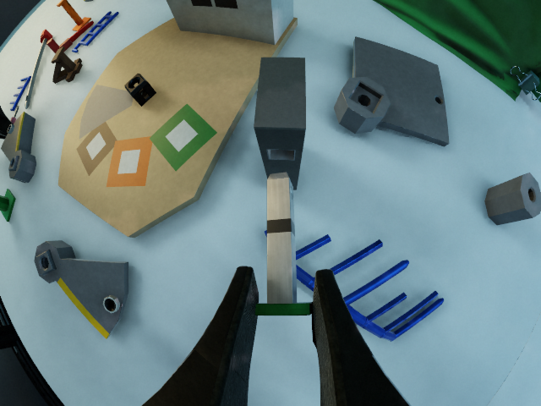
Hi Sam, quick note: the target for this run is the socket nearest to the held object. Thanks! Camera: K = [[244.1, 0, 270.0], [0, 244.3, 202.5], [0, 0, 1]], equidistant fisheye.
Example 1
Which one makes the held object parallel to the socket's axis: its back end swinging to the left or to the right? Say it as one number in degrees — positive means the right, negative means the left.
-4
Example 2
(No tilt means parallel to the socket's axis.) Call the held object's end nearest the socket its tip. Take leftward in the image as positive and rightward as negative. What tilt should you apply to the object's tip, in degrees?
-4°
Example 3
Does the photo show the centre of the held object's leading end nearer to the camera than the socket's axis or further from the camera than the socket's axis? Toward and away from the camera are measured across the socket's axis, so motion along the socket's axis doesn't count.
Further
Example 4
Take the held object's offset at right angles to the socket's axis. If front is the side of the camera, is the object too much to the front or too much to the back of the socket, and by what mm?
Too much to the back, 2.5 mm.
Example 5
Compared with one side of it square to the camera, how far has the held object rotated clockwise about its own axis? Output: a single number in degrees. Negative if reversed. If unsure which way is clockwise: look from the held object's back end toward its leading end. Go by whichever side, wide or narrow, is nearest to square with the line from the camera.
-11
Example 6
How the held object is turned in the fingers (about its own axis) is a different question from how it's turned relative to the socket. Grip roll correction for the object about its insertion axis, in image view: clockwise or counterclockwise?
clockwise
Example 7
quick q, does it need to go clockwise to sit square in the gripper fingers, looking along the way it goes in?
yes
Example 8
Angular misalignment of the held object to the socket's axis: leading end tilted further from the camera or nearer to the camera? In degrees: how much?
Further, 11°
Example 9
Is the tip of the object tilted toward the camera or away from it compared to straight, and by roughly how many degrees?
Away from the camera, 11°
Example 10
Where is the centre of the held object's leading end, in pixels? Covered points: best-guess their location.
(280, 176)
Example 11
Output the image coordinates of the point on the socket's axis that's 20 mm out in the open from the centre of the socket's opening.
(279, 193)
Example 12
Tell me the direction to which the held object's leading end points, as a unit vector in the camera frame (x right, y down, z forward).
[-0.01, -0.93, 0.37]
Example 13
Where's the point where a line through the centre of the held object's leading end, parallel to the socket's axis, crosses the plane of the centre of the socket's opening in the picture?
(281, 156)
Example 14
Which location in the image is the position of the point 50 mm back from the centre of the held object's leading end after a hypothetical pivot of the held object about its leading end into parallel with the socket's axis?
(274, 279)
